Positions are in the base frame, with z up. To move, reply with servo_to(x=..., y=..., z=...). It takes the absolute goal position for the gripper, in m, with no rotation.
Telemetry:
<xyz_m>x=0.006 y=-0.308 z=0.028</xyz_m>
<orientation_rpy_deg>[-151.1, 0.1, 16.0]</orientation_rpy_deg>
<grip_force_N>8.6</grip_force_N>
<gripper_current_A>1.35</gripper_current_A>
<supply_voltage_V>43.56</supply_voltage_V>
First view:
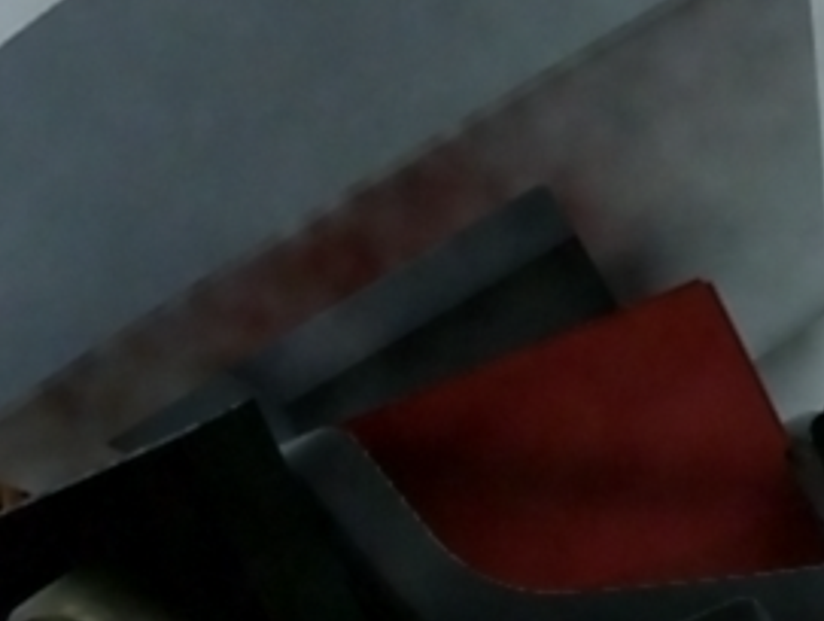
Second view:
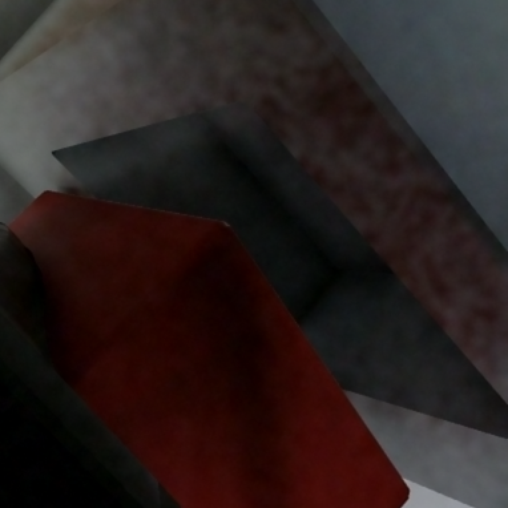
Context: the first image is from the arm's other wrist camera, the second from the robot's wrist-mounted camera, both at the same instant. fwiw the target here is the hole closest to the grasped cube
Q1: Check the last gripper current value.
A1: 1.35 A
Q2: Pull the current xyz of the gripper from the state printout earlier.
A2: x=0.006 y=-0.308 z=0.028
